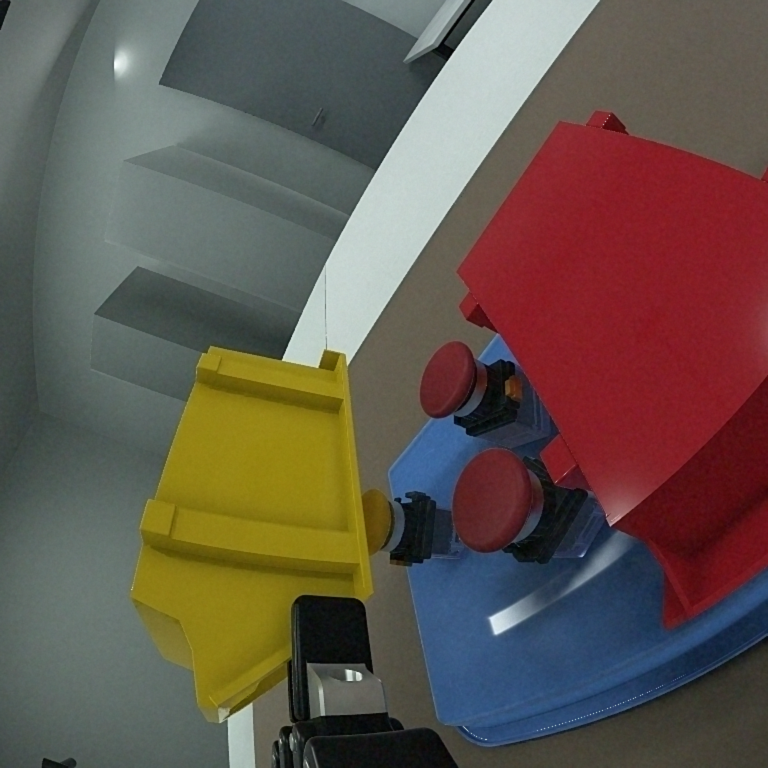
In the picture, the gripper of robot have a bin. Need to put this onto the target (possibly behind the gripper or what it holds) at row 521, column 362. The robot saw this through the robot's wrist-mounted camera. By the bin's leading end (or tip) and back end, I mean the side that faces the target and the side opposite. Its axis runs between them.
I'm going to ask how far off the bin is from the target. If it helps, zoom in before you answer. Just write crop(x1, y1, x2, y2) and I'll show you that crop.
crop(70, 260, 490, 680)
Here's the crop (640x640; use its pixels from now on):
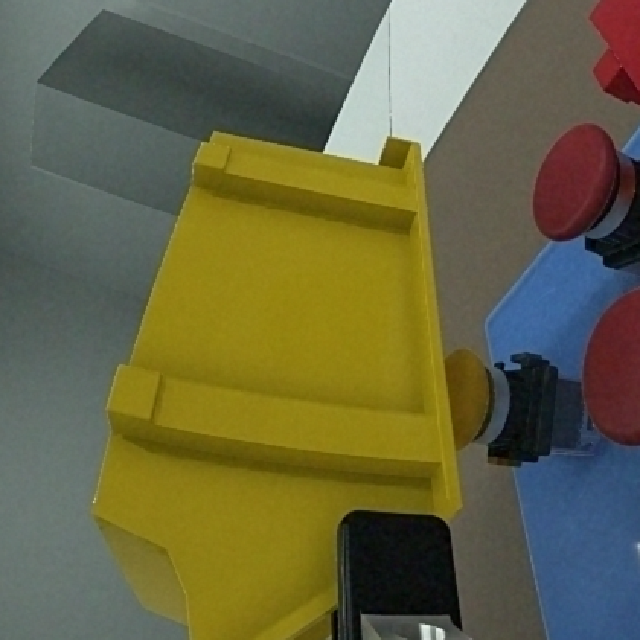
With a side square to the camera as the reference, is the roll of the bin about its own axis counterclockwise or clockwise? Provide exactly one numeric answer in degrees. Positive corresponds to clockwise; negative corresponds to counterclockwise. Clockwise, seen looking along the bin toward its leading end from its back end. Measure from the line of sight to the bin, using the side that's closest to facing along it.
-35
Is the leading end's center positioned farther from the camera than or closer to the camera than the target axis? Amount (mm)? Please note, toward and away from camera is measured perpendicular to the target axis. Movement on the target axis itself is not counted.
2 mm closer
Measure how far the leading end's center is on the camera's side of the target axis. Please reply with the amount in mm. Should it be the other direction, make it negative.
+2
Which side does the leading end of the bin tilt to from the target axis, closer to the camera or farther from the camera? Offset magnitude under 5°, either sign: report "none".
closer
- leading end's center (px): (387, 382)
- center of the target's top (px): (446, 399)
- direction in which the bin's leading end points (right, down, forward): [0.93, 0.20, 0.31]
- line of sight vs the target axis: 64°
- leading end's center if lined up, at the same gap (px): (385, 387)
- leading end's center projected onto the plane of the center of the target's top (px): (449, 394)
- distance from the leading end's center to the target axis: 3 mm
